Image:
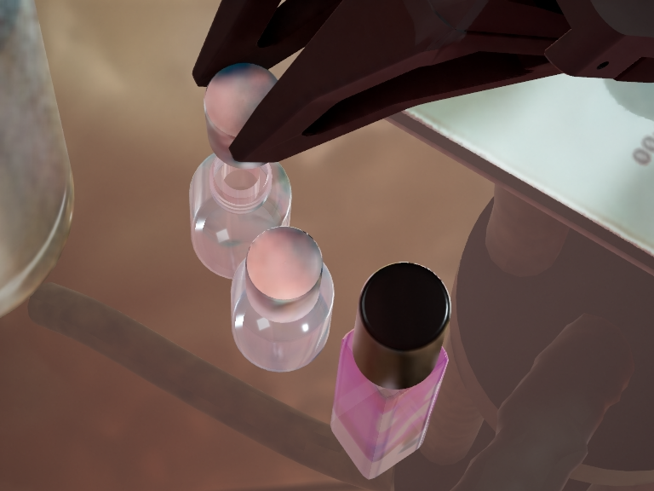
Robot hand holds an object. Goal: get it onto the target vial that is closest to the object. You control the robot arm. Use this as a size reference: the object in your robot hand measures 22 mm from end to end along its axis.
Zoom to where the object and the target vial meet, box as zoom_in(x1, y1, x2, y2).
zoom_in(150, 90, 310, 250)
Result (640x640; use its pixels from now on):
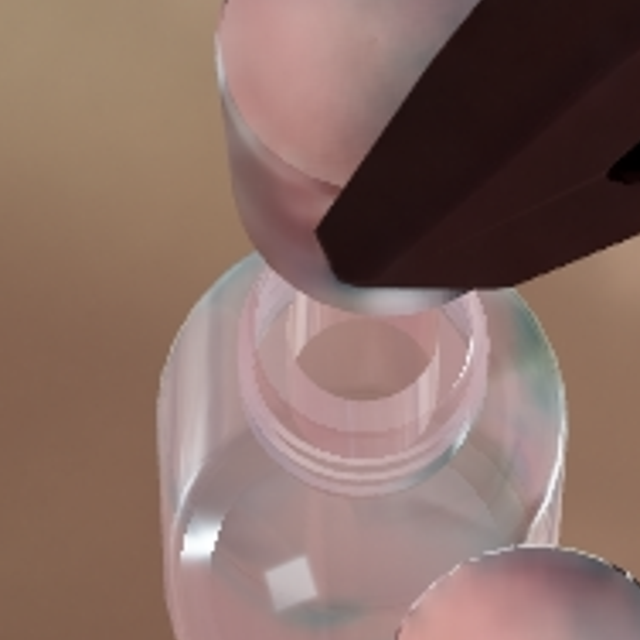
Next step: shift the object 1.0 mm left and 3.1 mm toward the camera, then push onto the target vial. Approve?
Yes. It's already straight, so go ahead.
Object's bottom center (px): (385, 167)
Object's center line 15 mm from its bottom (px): (380, 80)
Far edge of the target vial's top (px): (365, 220)
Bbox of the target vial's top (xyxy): [251, 221, 474, 435]
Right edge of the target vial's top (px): (475, 330)
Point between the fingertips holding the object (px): (328, 114)
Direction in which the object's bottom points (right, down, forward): [-0.01, 0.26, 0.97]
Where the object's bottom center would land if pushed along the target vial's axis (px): (383, 275)
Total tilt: 1°
